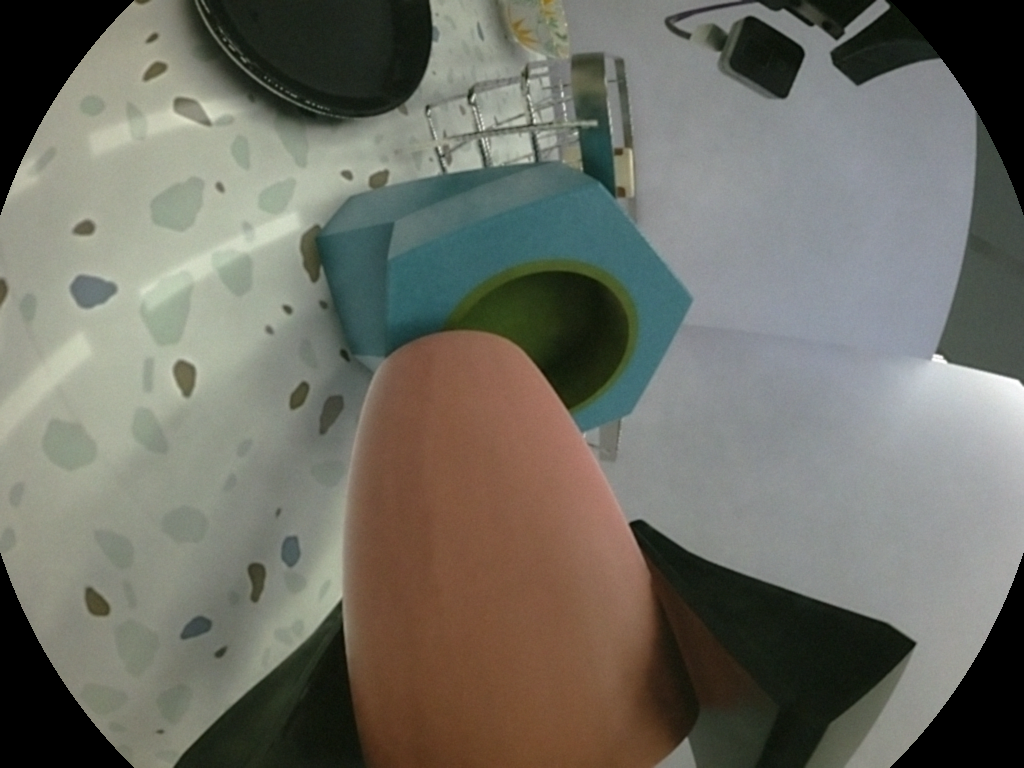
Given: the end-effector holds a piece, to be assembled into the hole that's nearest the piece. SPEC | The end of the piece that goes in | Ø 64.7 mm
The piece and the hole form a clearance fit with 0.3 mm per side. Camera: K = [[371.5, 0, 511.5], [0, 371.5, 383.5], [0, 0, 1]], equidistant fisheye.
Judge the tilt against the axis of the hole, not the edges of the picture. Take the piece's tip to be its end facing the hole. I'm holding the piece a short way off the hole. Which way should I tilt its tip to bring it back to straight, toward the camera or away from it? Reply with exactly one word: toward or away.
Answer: away
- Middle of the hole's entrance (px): x=542, y=356
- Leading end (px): x=452, y=385
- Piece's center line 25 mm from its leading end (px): x=464, y=454
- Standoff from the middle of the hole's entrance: 6.5 mm
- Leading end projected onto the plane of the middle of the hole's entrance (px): x=450, y=372
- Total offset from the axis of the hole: 31.9 mm
